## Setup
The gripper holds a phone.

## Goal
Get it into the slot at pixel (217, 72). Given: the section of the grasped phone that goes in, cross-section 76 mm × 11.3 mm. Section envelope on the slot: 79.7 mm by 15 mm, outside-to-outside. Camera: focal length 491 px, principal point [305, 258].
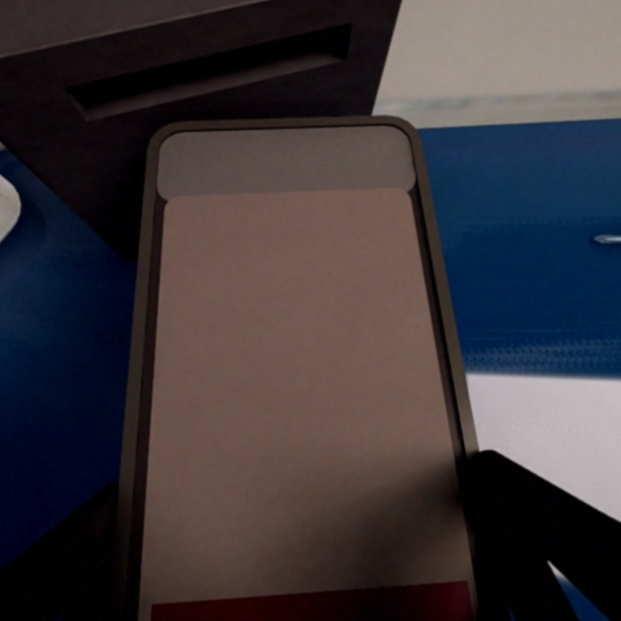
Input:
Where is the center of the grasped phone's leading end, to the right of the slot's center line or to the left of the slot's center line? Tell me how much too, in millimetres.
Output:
right, 14 mm

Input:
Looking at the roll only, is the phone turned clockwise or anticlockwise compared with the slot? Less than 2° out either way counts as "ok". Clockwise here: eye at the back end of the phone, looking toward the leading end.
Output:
ok

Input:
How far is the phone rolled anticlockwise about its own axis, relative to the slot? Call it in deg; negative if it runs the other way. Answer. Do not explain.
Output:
-1

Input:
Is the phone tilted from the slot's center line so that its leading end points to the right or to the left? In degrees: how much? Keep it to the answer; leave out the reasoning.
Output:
right, 13°

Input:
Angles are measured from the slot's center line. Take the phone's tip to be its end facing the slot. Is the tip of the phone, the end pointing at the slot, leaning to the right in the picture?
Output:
Yes

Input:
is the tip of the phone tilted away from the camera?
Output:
yes

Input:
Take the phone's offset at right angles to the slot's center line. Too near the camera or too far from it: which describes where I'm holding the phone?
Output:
Too far from it.

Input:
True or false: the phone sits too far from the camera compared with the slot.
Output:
True

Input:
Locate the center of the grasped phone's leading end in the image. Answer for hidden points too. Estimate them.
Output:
[284, 130]

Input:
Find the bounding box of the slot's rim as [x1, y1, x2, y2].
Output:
[63, 22, 352, 121]

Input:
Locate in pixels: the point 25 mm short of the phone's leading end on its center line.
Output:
[288, 204]

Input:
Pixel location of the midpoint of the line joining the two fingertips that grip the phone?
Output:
[303, 489]

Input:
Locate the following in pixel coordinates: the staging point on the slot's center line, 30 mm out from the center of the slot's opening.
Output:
[244, 163]

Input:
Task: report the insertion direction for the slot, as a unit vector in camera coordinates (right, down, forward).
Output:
[-0.29, -0.91, 0.29]

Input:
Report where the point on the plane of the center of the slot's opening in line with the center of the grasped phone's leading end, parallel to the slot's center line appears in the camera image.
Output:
[268, 81]
